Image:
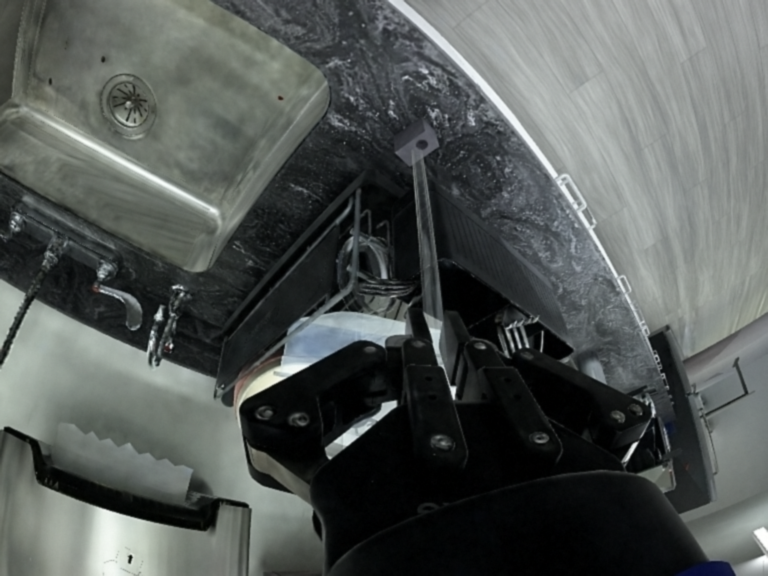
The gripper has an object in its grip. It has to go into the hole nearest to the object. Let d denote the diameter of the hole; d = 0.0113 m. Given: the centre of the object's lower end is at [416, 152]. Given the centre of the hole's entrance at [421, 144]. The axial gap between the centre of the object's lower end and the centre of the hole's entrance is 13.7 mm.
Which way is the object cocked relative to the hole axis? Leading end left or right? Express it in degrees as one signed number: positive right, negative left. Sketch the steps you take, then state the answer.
Leading end at [416, 152]
50 mm back along its center line: [420, 179]
If it were straight, that would be at [422, 183]
The difference has a component of 1.2 px left
At about 1.27 px/mm, that's 1.2 / 1.27 = 0.9 mm
Its rear end leans asin(0.9 / 50) = 1° that way, so its leading end points right
Answer: 1

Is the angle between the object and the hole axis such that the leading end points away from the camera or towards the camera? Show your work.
If it were straight, the object would be seen about 31° from end-on
It's seen about 26° from end-on
Its rear end leans 31 - 26 = 5° towards the camera, so its leading end points away from the camera
Answer: away

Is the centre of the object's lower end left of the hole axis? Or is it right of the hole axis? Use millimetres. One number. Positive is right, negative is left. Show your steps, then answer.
Leading end at [416, 152], hole at [421, 144]
Gap along the axis ≈ 13.7 mm
Pushed straight in, it lands at [415, 144]
Its miss has a component of 6.2 px left
Scale that way ≈ 1.07 px/mm
Offset = 6.2 / 1.07 = 5.8 mm
Answer: -5.8

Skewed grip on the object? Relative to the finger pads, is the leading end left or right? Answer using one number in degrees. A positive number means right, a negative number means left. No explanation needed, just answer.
0
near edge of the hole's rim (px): [420, 139]
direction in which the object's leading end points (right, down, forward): [0.03, -0.75, 0.66]
